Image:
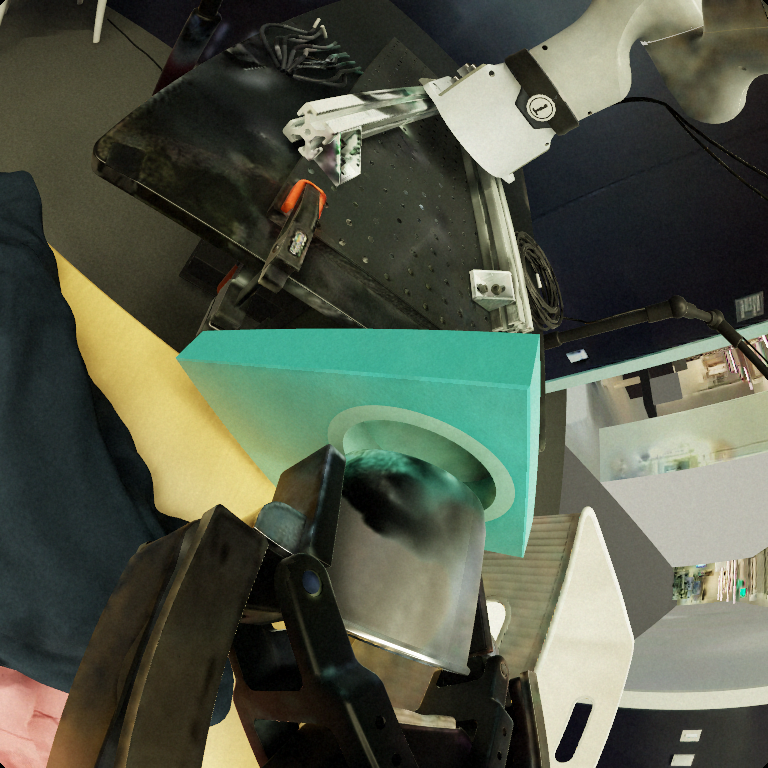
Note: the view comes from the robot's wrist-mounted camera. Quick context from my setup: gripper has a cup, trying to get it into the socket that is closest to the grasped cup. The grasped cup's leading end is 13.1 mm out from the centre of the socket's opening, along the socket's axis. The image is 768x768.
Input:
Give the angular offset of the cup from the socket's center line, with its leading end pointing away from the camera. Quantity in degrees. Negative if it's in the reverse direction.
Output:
0

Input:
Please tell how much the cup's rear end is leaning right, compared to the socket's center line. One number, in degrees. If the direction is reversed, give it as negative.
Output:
1

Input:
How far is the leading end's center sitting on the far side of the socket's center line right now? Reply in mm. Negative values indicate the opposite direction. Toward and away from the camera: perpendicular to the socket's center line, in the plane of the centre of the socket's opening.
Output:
-10

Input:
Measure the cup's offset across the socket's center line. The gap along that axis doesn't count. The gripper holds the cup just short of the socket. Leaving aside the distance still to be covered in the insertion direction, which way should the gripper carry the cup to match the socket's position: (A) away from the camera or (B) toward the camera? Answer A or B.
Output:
A
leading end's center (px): (410, 493)
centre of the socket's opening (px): (416, 475)
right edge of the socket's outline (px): (490, 505)
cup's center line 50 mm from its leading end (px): (354, 618)
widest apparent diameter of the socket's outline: 163 px
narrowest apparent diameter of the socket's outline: 77 px
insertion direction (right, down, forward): [0.40, -0.68, 0.61]
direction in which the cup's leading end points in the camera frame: [0.38, -0.69, 0.61]
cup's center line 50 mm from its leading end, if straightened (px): (350, 616)
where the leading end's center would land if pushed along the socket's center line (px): (422, 465)
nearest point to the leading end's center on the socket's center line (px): (404, 501)
